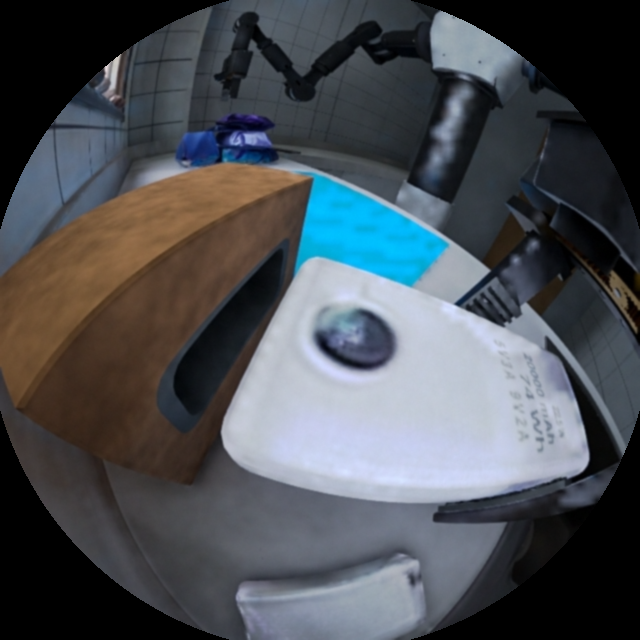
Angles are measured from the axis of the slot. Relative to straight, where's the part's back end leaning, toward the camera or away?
It's leaning away from the camera.
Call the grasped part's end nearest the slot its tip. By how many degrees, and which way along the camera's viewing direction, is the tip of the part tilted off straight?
2° toward the camera
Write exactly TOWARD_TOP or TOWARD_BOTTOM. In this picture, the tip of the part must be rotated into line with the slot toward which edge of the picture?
TOWARD_TOP
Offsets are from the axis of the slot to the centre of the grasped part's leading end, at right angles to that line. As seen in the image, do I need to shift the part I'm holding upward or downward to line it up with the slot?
upward
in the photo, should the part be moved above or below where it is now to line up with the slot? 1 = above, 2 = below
1
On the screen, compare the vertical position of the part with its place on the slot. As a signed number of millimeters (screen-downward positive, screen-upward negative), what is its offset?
+3.1 mm
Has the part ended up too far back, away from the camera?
No
